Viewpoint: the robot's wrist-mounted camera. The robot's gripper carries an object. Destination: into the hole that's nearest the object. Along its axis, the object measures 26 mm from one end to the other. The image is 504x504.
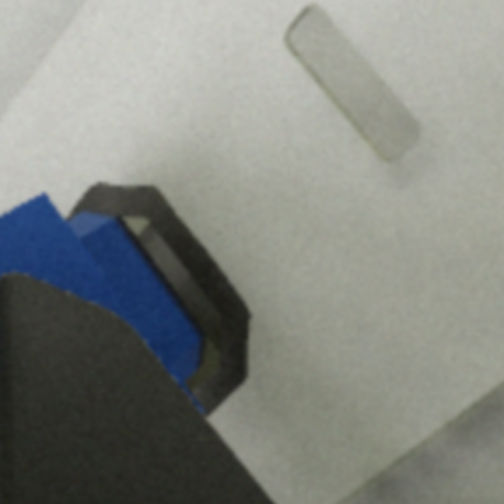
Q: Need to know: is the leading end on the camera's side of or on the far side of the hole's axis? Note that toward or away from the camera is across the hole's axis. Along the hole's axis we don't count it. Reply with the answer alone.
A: Camera's side

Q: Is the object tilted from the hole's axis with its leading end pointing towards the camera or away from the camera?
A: Away

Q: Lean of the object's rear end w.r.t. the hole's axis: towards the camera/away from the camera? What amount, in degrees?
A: 4° towards

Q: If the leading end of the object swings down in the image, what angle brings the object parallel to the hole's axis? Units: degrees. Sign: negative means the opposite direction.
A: +10

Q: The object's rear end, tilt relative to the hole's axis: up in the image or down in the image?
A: Down

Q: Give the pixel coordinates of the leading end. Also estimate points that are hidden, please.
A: (132, 296)

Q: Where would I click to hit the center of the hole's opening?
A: (151, 299)

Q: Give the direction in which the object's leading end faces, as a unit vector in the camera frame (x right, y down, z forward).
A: [0.48, -0.40, 0.78]

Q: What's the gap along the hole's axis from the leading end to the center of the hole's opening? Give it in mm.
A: 7 mm

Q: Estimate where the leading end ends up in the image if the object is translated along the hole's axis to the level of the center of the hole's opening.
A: (178, 282)

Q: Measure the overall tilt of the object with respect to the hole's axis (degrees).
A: 11
